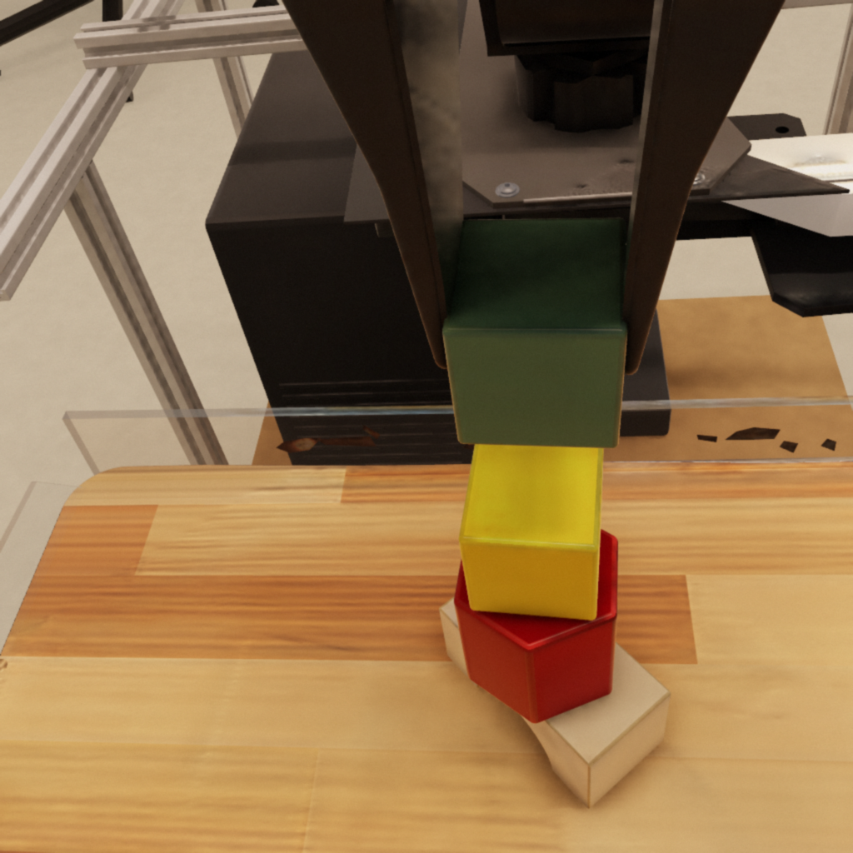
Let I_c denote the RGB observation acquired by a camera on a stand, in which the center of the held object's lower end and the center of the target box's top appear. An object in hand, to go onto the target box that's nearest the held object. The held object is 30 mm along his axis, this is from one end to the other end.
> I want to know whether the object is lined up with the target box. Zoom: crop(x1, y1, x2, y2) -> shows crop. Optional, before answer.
crop(240, 180, 770, 710)
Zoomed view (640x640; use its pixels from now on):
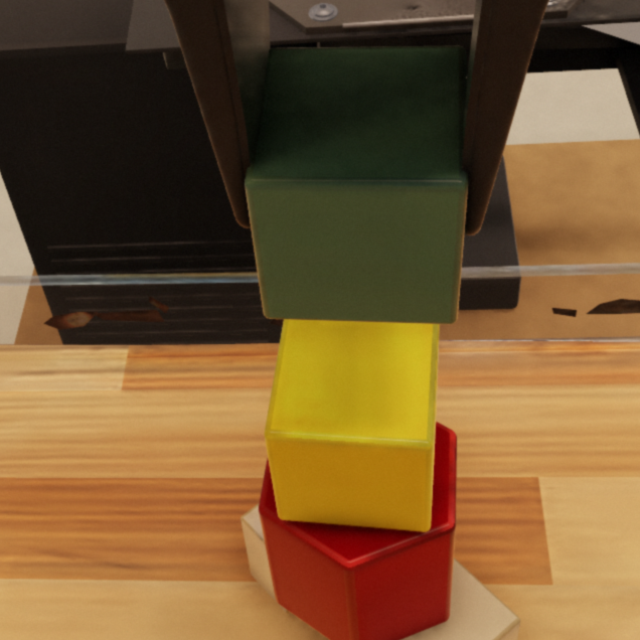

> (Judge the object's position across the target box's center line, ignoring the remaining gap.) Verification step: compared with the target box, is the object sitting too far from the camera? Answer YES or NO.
YES

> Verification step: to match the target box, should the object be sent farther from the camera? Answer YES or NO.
NO

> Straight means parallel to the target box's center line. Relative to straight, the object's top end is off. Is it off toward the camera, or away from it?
toward

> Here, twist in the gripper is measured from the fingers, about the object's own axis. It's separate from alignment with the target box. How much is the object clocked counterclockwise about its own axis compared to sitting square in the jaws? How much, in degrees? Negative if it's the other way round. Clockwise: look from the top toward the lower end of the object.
1.5

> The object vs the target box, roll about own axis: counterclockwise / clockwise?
counterclockwise

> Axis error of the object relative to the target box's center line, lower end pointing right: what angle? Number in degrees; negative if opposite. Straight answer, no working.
-0.4

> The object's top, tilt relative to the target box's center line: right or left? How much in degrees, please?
right, 0.4°

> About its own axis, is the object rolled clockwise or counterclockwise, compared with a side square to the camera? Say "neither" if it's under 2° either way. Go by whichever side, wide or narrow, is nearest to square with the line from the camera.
clockwise
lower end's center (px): [363, 253]
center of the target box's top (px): [353, 371]
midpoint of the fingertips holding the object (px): [366, 228]
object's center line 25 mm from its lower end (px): [360, 136]
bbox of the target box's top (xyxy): [261, 304, 439, 446]
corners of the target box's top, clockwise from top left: [284, 304], [439, 312], [431, 446], [261, 433]
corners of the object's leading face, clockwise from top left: [281, 187], [456, 189], [457, 328], [263, 321]

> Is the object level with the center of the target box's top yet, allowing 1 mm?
no
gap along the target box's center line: 28 mm
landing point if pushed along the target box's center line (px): [367, 362]
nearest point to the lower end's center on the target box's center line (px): [347, 262]
